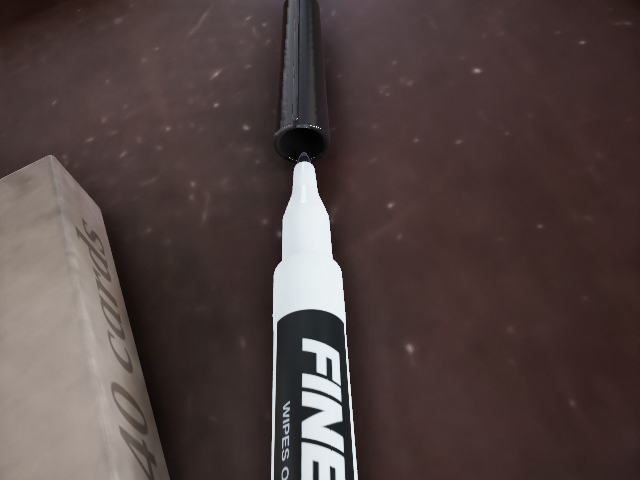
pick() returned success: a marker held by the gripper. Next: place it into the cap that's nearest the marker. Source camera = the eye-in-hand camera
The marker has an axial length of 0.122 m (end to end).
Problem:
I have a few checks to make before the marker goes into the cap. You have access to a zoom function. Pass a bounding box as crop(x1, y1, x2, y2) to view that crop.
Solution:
crop(230, 100, 400, 270)
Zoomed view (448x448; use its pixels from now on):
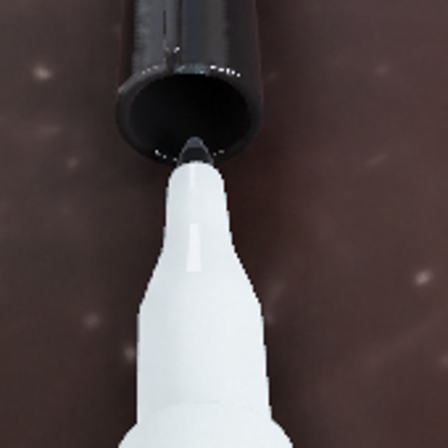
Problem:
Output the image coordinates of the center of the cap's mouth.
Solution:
(189, 119)
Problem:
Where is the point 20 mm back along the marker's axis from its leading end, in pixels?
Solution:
(200, 315)
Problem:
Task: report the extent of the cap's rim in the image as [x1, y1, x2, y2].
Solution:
[129, 75, 248, 160]
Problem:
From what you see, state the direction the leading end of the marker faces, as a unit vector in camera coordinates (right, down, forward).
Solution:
[-0.04, -0.70, 0.72]
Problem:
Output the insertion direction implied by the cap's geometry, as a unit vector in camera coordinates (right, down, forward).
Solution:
[-0.02, -0.82, 0.58]
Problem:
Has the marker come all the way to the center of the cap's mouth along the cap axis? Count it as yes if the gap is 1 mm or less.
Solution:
yes
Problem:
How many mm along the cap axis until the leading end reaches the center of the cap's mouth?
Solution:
0.1 mm
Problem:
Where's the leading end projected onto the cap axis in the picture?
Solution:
(189, 120)
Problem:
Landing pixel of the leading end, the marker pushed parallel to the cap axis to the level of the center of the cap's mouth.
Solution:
(194, 139)
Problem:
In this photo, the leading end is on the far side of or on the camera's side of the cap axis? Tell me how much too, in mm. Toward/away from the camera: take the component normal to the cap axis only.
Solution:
2.2 mm to the far side
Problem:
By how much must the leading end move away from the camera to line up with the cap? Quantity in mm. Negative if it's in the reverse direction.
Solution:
-2.2
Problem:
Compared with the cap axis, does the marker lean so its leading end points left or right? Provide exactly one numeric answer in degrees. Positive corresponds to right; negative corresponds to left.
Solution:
-1
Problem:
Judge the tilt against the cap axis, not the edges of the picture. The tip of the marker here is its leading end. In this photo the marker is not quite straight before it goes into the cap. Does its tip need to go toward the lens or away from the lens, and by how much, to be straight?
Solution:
Toward the lens, 11°
